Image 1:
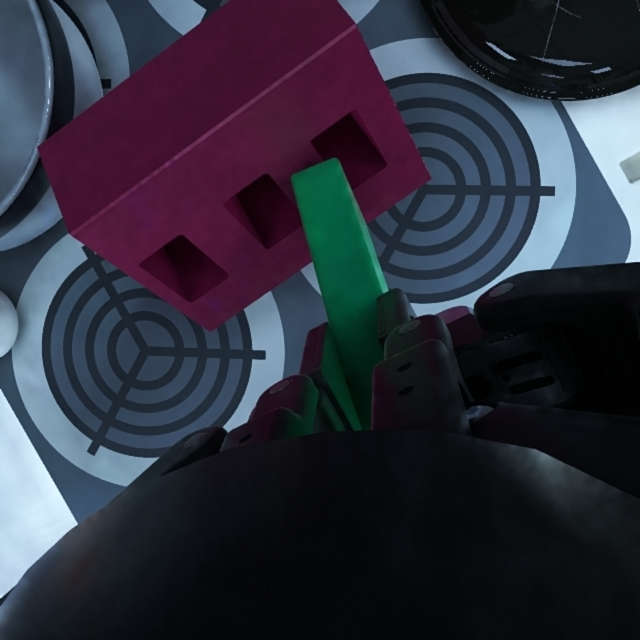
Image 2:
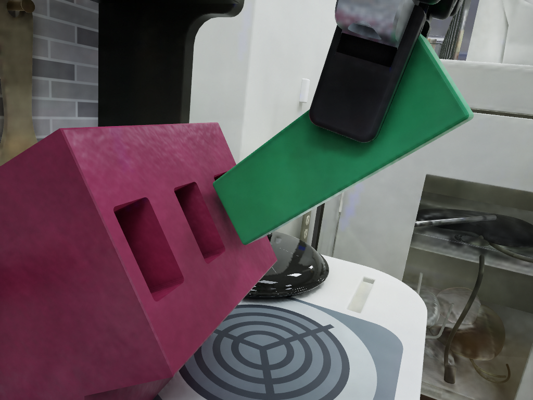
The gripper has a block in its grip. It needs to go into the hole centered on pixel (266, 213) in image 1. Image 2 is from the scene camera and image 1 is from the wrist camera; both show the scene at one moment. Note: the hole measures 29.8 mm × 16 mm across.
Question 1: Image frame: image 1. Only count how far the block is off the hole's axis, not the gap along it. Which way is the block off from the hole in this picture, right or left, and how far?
Right, 18.1 mm
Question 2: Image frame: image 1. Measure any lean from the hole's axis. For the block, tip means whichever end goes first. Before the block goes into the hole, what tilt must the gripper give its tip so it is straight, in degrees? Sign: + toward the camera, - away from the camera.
+8.8°
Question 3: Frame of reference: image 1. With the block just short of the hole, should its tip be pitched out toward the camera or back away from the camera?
Out toward the camera
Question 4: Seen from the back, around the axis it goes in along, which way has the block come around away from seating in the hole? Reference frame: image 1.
Clockwise
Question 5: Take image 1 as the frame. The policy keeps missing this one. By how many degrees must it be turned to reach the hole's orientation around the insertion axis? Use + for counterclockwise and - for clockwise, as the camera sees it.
7.1°
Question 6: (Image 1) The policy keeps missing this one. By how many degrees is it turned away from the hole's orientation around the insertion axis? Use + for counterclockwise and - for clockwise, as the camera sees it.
-7.1°
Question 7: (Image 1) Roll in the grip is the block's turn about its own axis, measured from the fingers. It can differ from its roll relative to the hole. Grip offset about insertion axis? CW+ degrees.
+5.6°
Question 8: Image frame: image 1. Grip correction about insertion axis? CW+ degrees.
-5.6°
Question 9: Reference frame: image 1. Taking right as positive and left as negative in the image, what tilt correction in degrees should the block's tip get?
-11.5°
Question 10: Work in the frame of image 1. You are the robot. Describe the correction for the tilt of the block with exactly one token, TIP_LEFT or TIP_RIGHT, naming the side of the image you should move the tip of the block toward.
TIP_LEFT
